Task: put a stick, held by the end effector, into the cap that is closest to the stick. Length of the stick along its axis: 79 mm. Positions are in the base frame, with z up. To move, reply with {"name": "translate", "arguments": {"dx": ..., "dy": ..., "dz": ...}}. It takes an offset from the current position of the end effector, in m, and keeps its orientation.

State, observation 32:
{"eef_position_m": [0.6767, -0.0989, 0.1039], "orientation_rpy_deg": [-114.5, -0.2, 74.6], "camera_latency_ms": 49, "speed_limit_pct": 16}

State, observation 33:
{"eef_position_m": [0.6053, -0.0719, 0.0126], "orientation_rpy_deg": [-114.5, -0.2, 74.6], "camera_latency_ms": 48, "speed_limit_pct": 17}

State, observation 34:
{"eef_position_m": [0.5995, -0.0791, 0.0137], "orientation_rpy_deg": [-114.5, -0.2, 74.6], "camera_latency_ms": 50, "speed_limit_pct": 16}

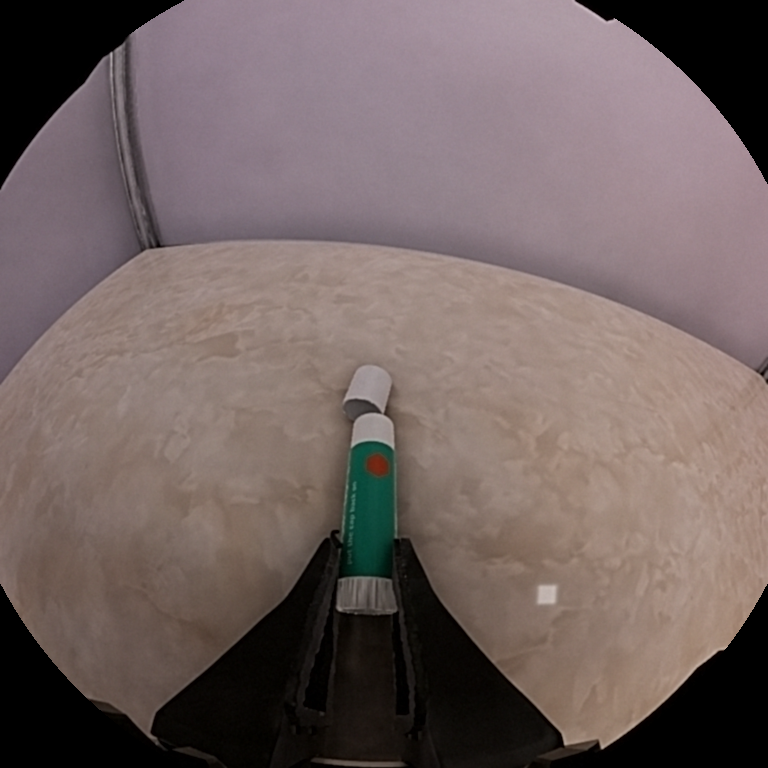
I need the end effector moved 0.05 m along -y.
{"name": "translate", "arguments": {"dx": 0.0000, "dy": -0.0500, "dz": 0.0000}}
